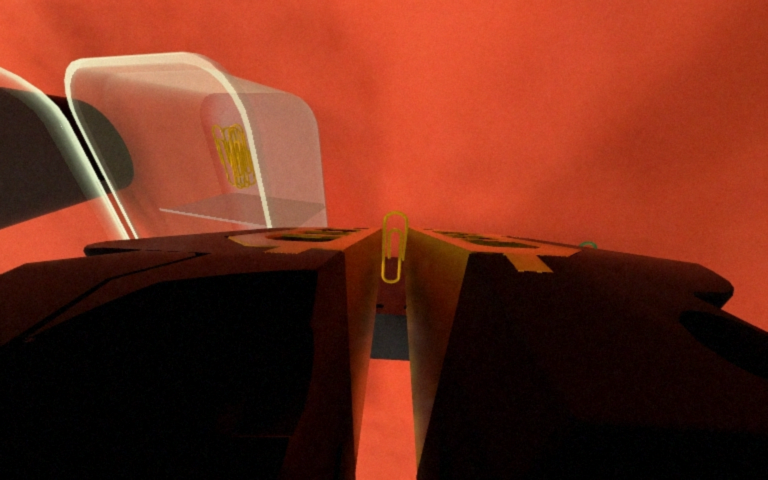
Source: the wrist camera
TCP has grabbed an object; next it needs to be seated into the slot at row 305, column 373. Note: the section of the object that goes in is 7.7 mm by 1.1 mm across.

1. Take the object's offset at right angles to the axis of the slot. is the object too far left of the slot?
no

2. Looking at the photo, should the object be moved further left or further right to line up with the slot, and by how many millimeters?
Further left, 7.1 mm

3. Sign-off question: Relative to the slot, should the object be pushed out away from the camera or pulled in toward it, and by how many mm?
In toward the camera, 2.0 mm

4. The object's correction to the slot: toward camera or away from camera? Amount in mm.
Toward camera, 2.0 mm.

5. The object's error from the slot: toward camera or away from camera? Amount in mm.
Away from camera, 2.0 mm.

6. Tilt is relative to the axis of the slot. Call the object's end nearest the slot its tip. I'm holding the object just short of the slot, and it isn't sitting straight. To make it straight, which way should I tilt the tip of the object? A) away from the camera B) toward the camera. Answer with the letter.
B

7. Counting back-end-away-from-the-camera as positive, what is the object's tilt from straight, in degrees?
-10.0 degrees
